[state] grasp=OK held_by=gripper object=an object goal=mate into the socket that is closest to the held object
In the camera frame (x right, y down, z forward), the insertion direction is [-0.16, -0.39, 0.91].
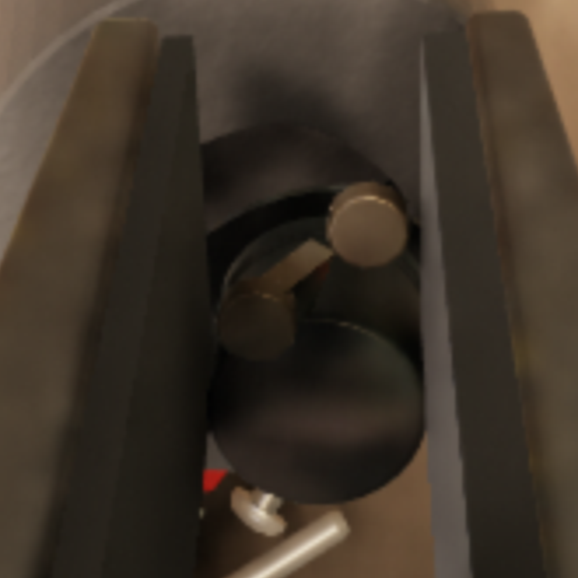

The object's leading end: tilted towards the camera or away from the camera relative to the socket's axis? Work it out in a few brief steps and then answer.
If it were straight, the object would be seen about 38° from end-on
It's seen about 31° from end-on
Its tail end leans 38 - 31 = 7° towards the camera, so its leading end points away from the camera
Final answer: away
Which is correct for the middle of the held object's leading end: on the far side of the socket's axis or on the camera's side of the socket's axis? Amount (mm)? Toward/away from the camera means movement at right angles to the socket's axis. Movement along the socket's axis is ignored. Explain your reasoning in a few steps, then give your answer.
Leading end at x=327, y=305, socket at x=267, y=237
Gap along the axis ≈ 12.6 mm
Pushed straight in, it lands at x=310, y=212
Its miss has a component of 17.2 px towards the camera
Scale that way ≈ 9.93 px/mm
Offset = 17.2 / 9.93 = 1.7 mm
Final answer: 1.7 mm to the camera's side
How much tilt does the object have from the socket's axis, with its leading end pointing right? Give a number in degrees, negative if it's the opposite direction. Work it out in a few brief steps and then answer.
Leading end at x=327, y=305
20 mm back along its center line: x=312, y=469
If it were straight, that would be at x=361, y=494
The difference has a component of 44.7 px left
At about 15.29 px/mm, that's 44.7 / 15.29 = 2.9 mm
Its tail end leans asin(2.9 / 20) = 8° that way, so its leading end points right
Final answer: +8
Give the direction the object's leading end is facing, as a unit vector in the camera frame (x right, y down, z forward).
[0.00, -0.29, 0.96]
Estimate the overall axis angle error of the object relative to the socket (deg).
11
